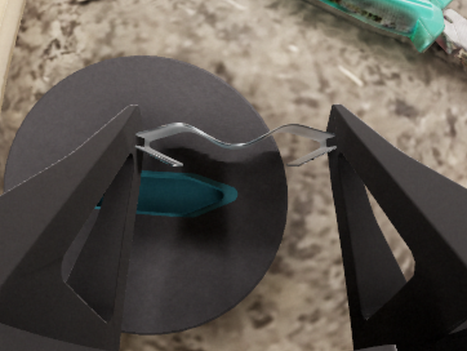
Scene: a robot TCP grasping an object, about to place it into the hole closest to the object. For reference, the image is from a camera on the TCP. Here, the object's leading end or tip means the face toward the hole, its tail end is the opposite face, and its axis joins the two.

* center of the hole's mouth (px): (134, 191)
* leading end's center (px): (235, 148)
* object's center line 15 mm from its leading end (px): (235, 147)
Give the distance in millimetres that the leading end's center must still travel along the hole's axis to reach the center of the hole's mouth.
Can't tell exactly when looking along the axis: roughly 0 to 15 mm. A side view would settle it.
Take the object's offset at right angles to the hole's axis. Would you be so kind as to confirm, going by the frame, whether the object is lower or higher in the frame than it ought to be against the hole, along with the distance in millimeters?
Higher, 16.1 mm
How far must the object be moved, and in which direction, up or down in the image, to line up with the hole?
16.1 mm down
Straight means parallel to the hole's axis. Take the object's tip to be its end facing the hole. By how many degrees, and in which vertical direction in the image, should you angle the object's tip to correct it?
8° down
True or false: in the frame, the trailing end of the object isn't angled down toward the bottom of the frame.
False
